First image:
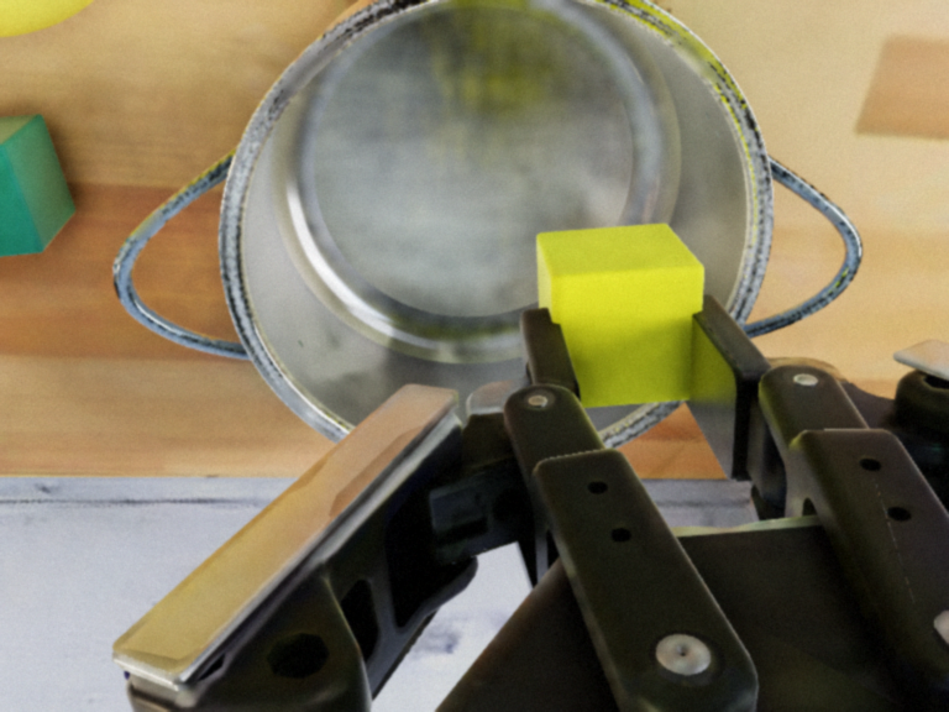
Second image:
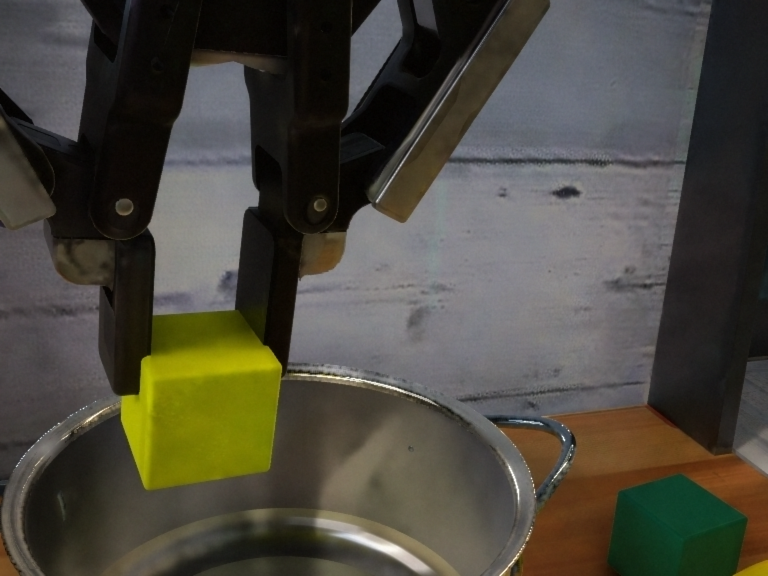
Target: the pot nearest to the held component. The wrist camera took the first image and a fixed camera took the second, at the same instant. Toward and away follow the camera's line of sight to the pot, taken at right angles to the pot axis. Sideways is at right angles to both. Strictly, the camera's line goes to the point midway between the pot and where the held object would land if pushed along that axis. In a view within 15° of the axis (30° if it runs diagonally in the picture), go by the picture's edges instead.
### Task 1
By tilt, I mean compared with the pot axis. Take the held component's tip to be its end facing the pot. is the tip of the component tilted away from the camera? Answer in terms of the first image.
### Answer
yes
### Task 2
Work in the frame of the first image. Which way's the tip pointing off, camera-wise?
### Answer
Away from the camera.
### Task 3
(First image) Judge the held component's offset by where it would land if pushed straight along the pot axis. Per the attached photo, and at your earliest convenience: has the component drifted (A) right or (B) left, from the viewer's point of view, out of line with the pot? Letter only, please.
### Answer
A
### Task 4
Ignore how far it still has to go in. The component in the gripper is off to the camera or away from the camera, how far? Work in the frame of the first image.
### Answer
Away from the camera, 8.6 mm.
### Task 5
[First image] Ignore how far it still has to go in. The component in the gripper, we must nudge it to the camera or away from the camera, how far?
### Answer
To the camera, 8.6 mm.
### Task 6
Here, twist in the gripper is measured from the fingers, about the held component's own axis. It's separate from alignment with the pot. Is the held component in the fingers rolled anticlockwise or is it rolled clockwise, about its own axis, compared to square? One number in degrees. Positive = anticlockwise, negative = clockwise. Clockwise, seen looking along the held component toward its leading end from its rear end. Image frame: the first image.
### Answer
0
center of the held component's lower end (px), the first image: (601, 288)
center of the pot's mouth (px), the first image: (502, 267)
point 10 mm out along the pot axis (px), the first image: (508, 287)
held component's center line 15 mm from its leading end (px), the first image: (614, 313)
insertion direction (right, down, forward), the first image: [-0.10, -0.53, 0.84]
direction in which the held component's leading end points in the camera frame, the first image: [-0.03, -0.44, 0.90]
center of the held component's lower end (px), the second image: (193, 446)
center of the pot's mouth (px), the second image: (278, 473)
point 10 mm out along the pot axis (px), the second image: (279, 439)
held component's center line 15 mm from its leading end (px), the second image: (197, 393)
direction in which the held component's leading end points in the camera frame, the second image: [-0.16, 0.91, 0.39]
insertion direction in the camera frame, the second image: [-0.05, 0.94, 0.33]
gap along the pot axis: 11.7 mm
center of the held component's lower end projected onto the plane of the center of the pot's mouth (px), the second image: (194, 487)
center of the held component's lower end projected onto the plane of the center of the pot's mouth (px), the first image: (590, 265)
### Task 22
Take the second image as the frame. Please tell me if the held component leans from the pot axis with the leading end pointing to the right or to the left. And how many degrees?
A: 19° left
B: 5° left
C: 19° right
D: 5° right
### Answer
B
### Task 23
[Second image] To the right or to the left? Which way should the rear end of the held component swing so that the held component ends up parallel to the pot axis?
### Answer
left
